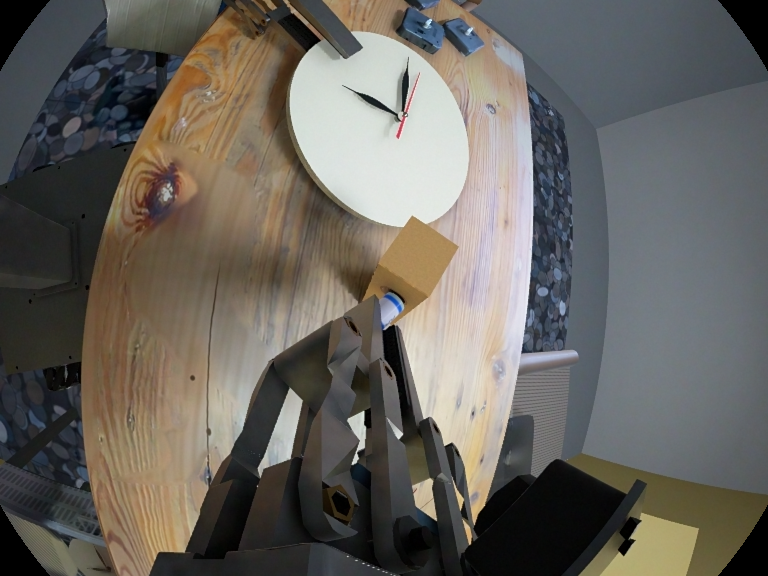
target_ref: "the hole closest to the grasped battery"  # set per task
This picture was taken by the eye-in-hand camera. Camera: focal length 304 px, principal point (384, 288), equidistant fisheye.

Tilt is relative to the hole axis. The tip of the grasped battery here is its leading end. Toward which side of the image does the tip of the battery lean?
Right
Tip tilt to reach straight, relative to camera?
7° toward the camera.
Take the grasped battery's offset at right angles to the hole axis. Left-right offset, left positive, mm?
-2.9 mm
